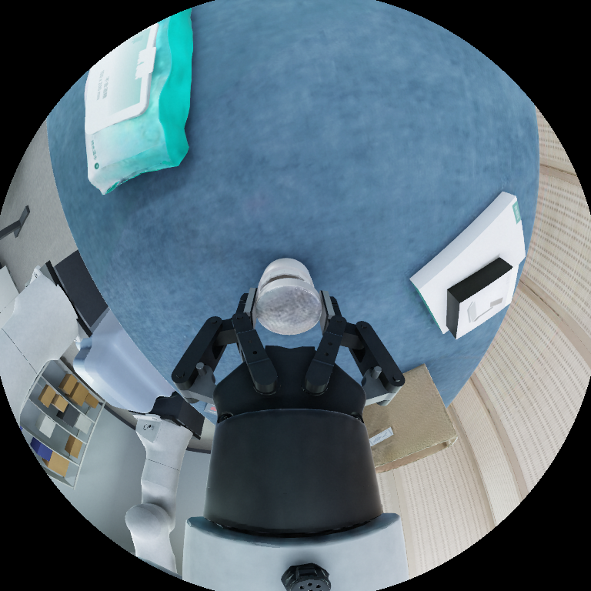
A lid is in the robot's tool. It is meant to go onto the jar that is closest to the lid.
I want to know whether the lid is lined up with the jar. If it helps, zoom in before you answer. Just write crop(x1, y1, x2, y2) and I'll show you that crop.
crop(240, 240, 340, 340)
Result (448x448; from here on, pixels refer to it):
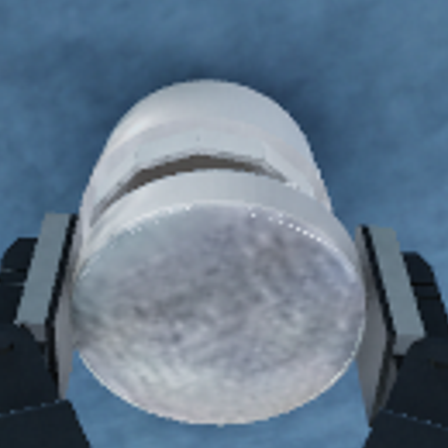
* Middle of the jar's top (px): (204, 254)
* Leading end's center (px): (217, 287)
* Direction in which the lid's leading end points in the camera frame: [-0.02, -0.62, 0.78]
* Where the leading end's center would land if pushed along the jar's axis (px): (218, 252)
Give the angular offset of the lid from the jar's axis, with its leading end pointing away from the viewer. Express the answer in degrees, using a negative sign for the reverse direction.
-4
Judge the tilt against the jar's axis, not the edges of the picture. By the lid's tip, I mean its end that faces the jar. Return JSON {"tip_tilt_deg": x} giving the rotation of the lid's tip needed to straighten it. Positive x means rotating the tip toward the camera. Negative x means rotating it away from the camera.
{"tip_tilt_deg": -4}
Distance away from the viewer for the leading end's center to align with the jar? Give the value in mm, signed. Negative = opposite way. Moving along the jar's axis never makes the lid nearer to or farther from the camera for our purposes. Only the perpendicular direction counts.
0
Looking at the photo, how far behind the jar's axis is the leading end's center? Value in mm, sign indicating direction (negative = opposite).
0
